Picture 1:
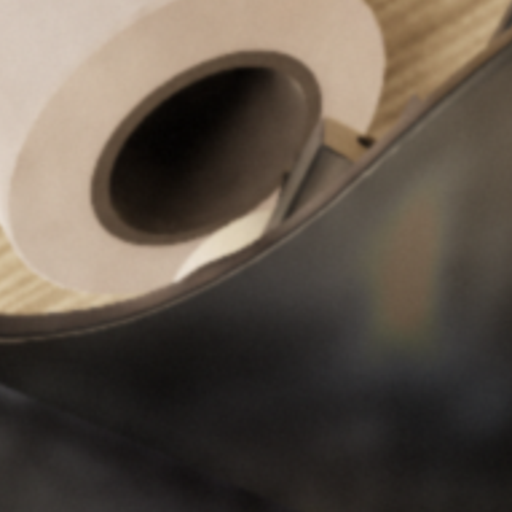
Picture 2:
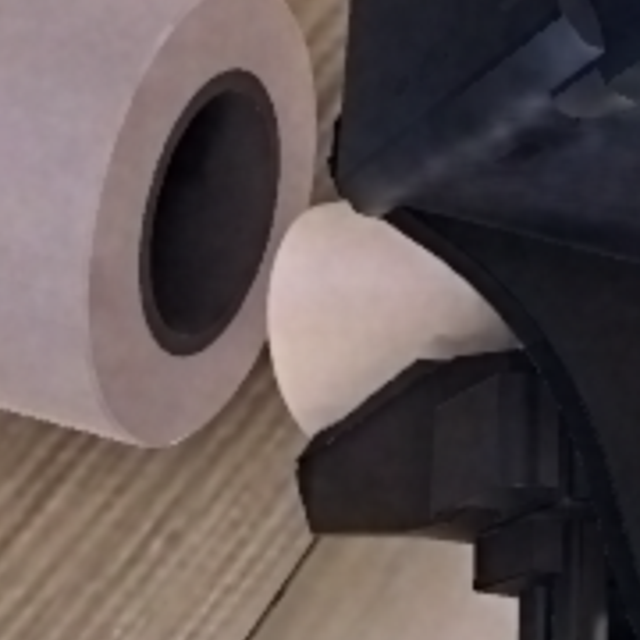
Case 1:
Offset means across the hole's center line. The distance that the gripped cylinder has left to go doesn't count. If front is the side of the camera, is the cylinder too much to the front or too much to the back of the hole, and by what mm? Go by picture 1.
Too much to the back, 8.6 mm.

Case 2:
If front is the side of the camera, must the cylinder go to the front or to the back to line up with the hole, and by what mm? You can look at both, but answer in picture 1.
To the front, 8.6 mm.

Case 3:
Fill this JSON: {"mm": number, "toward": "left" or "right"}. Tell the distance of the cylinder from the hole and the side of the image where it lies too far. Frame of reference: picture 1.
{"mm": 5.5, "toward": "left"}

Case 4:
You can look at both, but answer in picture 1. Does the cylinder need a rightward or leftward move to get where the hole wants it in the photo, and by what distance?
Rightward, 5.5 mm

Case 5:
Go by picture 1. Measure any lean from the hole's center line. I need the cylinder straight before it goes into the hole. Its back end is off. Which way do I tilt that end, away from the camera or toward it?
Away from the camera.

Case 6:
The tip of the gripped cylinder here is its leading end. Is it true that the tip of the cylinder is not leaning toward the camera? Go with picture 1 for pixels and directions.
Yes
